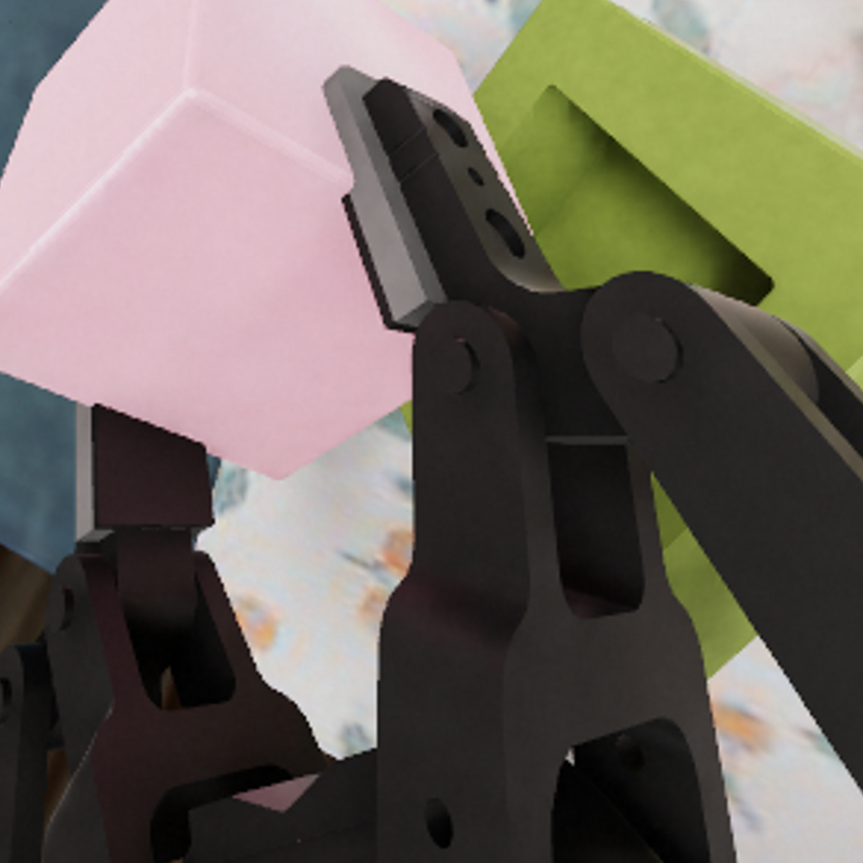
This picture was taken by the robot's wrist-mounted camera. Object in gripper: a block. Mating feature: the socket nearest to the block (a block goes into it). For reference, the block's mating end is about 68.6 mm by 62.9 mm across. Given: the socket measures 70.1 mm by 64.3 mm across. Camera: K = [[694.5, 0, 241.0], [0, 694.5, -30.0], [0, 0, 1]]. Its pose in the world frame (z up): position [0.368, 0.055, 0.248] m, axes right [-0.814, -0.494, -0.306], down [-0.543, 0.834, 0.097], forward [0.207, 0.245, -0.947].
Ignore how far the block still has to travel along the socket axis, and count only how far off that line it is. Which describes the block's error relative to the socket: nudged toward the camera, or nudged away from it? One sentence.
It's nudged away from the camera.
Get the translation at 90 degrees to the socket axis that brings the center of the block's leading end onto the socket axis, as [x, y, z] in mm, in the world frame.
[-1.9, -7.1, 2.9]
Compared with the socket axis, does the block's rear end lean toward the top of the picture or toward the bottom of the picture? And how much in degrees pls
up, 7.3°
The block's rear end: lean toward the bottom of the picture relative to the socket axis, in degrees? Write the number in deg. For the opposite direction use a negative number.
-7.3
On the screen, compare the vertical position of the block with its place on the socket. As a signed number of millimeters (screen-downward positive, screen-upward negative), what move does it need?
-4.1 mm
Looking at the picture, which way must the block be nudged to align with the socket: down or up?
Up
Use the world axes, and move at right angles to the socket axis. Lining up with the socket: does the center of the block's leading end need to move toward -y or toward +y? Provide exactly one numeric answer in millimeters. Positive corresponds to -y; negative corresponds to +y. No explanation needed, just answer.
7.1
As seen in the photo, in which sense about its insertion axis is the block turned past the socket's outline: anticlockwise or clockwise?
clockwise
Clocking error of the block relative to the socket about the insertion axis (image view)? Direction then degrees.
CW 12.3 deg
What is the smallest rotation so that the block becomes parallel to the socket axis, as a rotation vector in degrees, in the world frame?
[-4, -3, 6]
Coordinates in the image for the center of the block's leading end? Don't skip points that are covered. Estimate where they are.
(375, 247)
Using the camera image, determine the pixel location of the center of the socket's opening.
(540, 284)
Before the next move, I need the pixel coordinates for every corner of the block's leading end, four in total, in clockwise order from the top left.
(267, 215), (454, 50), (568, 305), (280, 485)
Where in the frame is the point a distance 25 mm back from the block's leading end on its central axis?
(281, 197)
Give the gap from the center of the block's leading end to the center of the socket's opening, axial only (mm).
39.7 mm
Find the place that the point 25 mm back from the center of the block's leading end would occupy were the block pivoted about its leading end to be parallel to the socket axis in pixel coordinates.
(275, 213)
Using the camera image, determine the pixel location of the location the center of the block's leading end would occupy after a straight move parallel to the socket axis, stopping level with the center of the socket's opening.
(512, 295)
